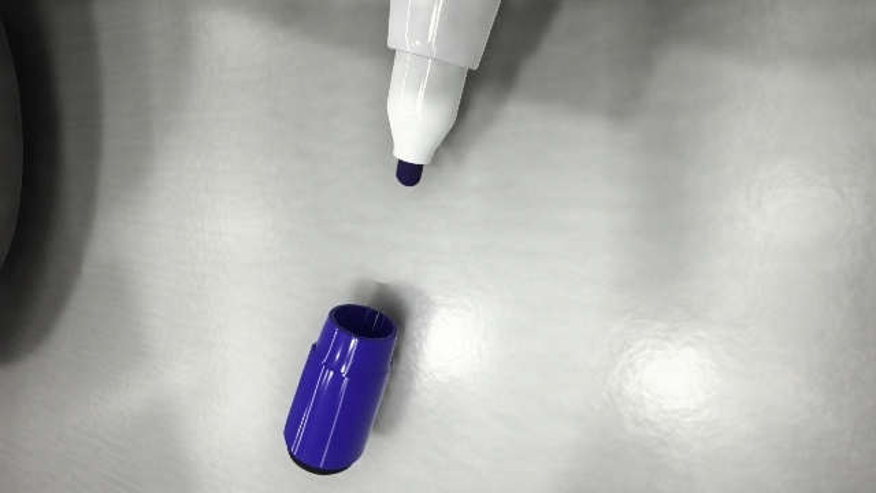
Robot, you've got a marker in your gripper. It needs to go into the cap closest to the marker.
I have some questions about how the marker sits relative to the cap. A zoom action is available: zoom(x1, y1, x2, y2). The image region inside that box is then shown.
zoom(160, 0, 580, 420)
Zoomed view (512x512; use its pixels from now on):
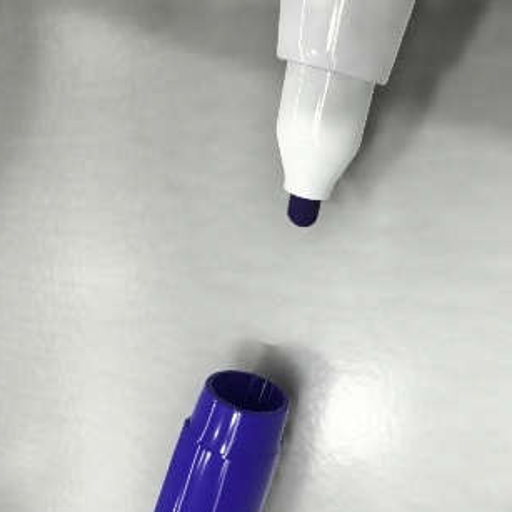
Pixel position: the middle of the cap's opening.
(248, 391)
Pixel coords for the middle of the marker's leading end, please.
(300, 225)
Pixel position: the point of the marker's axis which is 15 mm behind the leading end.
(322, 122)
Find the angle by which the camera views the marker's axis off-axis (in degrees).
73.1
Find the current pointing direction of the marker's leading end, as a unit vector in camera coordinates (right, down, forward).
[-0.23, 0.89, 0.41]
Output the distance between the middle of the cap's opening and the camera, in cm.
8.9 cm
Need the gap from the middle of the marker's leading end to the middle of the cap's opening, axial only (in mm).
30
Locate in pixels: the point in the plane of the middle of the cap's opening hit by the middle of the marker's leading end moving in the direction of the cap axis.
(244, 394)
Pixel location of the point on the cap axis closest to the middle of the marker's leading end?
(303, 224)
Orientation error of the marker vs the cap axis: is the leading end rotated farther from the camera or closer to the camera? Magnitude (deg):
9.0 degrees farther
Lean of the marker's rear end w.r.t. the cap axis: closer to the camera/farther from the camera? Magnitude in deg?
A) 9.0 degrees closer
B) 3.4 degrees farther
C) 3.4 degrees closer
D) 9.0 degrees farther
A
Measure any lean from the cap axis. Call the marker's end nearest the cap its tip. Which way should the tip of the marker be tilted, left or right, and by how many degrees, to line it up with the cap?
Left, 6.1 degrees
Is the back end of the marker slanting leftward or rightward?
It slants leftward.
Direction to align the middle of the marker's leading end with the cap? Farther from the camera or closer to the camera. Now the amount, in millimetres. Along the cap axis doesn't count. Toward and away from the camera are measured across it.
2 mm farther
